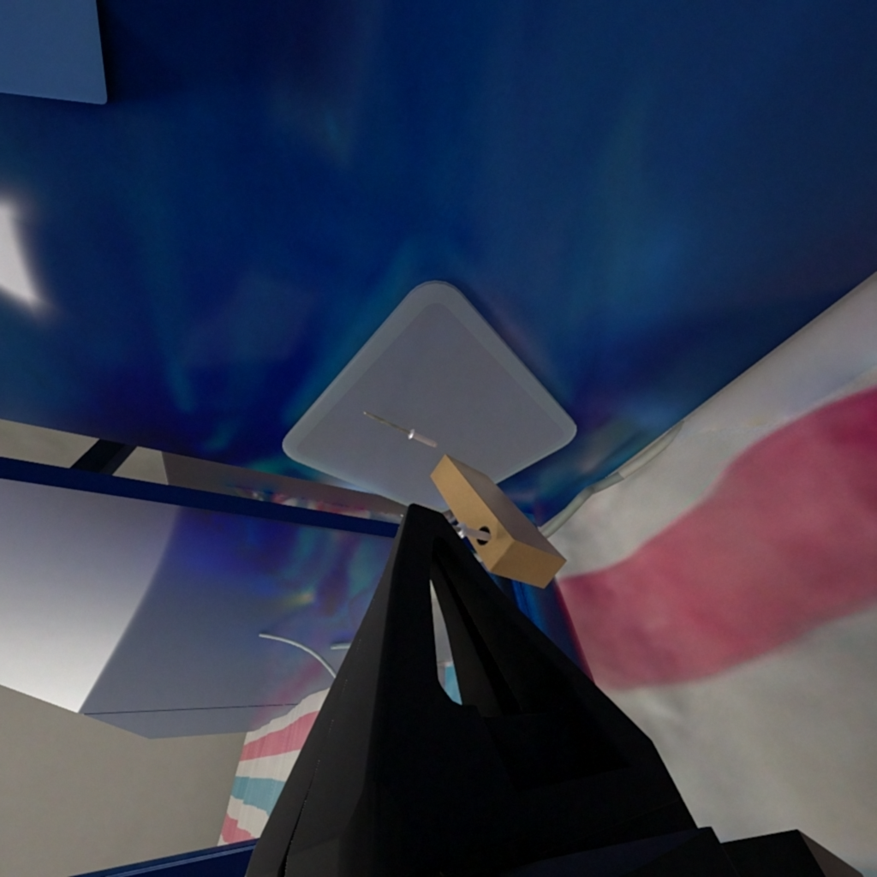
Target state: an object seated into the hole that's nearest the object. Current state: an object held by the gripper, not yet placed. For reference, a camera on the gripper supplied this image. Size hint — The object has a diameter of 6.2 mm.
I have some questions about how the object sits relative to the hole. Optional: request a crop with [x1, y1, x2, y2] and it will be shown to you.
[430, 480, 530, 580]
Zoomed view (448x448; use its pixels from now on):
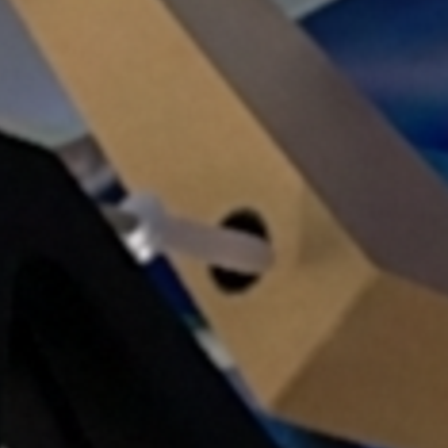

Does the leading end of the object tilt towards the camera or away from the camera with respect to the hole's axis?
away

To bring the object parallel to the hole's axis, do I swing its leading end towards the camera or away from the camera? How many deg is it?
towards, 4 degrees

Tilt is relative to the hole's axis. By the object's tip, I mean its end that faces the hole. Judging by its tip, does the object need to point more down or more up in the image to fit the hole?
down

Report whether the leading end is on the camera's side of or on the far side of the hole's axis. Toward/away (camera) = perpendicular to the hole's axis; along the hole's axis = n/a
camera's side

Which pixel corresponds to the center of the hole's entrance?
(238, 251)

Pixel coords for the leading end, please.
(268, 258)

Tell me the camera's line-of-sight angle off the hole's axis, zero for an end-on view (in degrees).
46 degrees

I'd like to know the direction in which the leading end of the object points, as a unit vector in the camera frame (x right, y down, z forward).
[0.74, 0.35, 0.57]

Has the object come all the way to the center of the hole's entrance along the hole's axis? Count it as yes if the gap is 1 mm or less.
no

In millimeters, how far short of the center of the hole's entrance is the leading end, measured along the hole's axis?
3.2 mm

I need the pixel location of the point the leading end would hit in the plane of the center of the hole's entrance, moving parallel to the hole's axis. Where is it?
(290, 267)

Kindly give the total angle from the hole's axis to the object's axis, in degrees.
6 degrees
